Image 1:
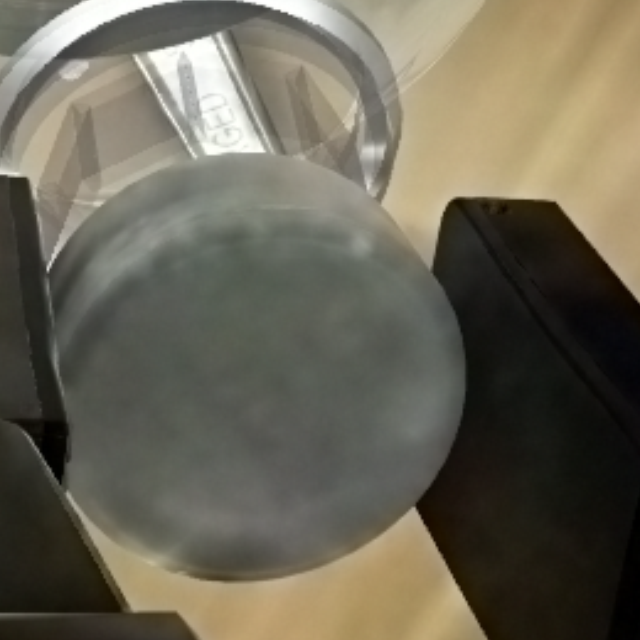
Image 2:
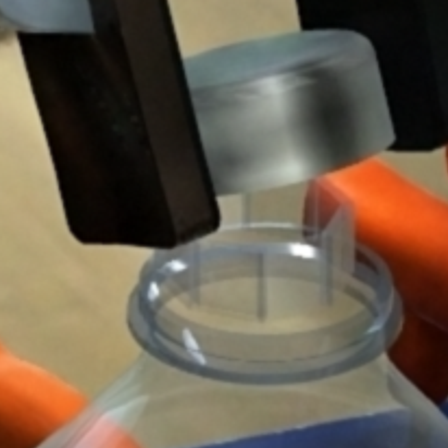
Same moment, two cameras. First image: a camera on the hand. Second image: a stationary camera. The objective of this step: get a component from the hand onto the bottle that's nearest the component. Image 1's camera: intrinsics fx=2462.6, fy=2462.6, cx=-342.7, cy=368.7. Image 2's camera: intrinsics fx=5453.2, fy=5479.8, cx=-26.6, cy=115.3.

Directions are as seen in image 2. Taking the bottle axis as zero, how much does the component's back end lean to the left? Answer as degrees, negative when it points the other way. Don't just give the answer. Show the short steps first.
Leading end at [274, 161]
10 mm back along its center line: [255, 71]
If it were straight, that would be at [275, 77]
The difference has a component of 20.5 px to the left
At about 9.39 px/mm, that's 20.5 / 9.39 = 2.2 mm
Its back end leans asin(2.2 / 10) = 13° that way, so its leading end points to the right
Answer: 13
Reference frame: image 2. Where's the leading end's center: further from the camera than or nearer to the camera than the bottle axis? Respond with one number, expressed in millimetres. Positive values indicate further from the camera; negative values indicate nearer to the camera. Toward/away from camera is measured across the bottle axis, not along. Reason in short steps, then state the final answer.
Image 2: leading end at [274, 161], bottle at [254, 206]
Image 1: leading end at [226, 338], bottle at [208, 246]
Let g be the gap along the axis, d the offset away from image 2's camera, and s the offset to the right in image 2
s ≈ 2.1 mm
In image 2 it looks 4.8 mm out along the axis: 0.89 g + 0.46 d = 4.8
In image 1 it looks 0.0 mm across the axis (right is positive): 0.81 d + 0.59 s = 0.0
Solving: g = 6.2 mm, d = -1.5 mm
Answer: -1.5
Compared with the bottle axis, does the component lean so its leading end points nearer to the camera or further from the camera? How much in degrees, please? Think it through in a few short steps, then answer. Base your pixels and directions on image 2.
If it were straight, the component would be seen about 63° from end-on
It's seen about 79° from end-on
Its back end leans 79 - 63 = 16° further from the camera, so its leading end points nearer to the camera
Answer: 16° nearer
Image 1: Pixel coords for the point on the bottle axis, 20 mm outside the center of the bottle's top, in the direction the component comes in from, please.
[250, 471]
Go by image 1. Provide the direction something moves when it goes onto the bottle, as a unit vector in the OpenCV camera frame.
[0.02, -0.73, 0.68]
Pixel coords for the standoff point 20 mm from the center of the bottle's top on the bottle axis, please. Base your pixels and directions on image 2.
[255, 38]
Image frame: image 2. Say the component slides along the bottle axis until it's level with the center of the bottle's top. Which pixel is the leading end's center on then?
[274, 213]
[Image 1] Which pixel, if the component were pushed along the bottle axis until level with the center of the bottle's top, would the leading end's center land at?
[213, 273]
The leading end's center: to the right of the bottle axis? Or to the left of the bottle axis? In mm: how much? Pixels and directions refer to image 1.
0.0 mm
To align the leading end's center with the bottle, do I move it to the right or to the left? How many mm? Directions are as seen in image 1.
0.0 mm
